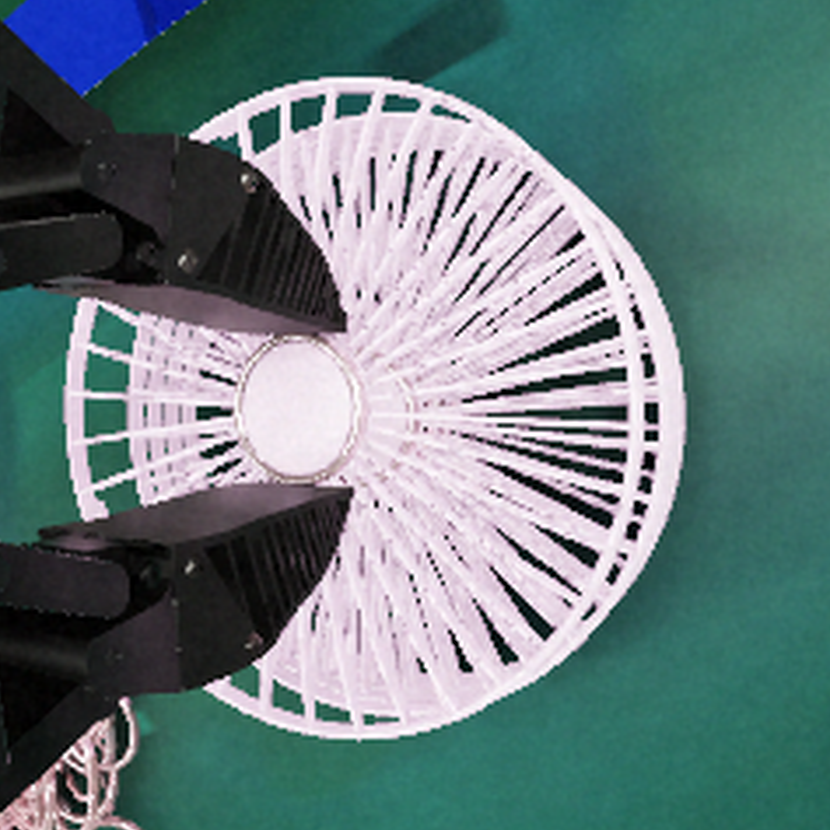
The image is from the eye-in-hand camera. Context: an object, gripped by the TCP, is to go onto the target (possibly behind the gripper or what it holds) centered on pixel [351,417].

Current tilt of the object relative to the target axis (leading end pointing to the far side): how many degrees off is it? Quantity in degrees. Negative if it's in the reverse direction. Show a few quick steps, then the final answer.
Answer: If it were straight, the object would be seen about 29° from end-on
It's seen about 29° from end-on
Its rear end leans 29 - 29 = 0°
=> 0

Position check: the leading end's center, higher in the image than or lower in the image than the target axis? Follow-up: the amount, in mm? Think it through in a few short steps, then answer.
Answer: Leading end at x=322, y=408, target at x=351, y=417
Gap along the axis ≈ 9.2 mm
Pushed straight on, it lands at x=341, y=408
Its miss has a component of 9.7 px toward the top of the picture
Scale that way ≈ 4.51 px/mm
Offset = 9.7 / 4.51 = 2.2 mm
=> Higher, 2.2 mm

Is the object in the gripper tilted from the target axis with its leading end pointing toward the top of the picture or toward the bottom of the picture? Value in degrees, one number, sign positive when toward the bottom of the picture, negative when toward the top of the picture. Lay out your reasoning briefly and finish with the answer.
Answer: Leading end at x=322, y=408
10 mm back along its center line: x=299, y=409
If it were straight, that would be at x=299, y=409
The difference has a component of 0.5 px toward the top of the picture
At about 4.92 px/mm, that's 0.5 / 4.92 = 0.1 mm
Its rear end leans asin(0.1 / 10) = 1° that way, so its leading end points toward the bottom of the picture
=> +1

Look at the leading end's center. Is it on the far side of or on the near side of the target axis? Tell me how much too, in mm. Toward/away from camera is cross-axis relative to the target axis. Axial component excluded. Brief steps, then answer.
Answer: Leading end at x=322, y=408, target at x=351, y=417
Gap along the axis ≈ 9.2 mm
Pushed straight on, it lands at x=341, y=408
Its miss has a component of 9.5 px to the far side
Scale that way ≈ 3.91 px/mm
Offset = 9.5 / 3.91 = 2.4 mm
=> Far side, 2.4 mm

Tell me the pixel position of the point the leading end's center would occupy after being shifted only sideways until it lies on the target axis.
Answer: x=332, y=418

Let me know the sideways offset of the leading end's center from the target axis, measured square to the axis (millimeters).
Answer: 3.2 mm
